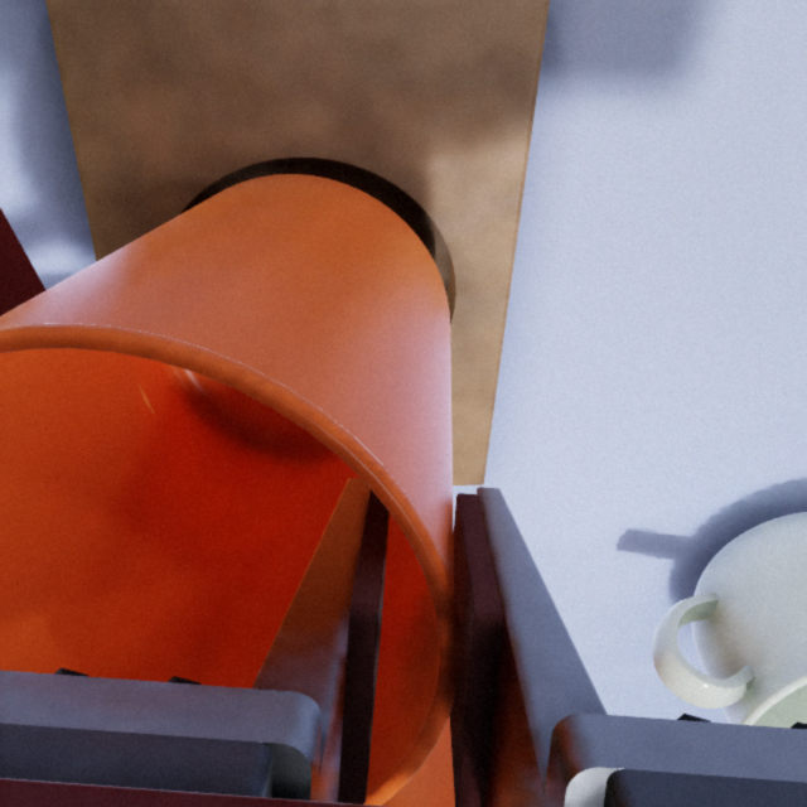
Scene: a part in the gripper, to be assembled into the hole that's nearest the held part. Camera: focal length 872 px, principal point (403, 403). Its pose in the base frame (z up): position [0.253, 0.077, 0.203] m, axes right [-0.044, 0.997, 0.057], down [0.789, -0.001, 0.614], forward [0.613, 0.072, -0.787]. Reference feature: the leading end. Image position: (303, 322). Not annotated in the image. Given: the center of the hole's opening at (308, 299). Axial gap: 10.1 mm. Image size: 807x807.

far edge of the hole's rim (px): (301, 414)
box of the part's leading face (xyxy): [158, 173, 450, 450]
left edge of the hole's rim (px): (157, 288)
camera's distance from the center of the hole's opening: 21.2 cm
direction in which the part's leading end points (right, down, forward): [0.10, -0.45, 0.89]
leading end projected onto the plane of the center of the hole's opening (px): (304, 299)
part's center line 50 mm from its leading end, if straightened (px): (294, 468)
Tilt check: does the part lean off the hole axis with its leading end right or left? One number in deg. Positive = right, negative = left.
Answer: +10
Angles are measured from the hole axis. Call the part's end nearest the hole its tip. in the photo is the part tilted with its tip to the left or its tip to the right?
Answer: right
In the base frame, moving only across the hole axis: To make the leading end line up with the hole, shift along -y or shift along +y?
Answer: +y
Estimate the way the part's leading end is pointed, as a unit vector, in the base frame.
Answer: [0.18, 0.17, -0.97]
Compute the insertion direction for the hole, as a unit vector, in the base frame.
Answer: [0.00, 0.00, -1.00]
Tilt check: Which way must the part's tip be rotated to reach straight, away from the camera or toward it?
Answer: The tip must be rotated 10° toward the camera.
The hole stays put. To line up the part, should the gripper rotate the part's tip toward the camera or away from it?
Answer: Rotate the tip 10° toward the camera.
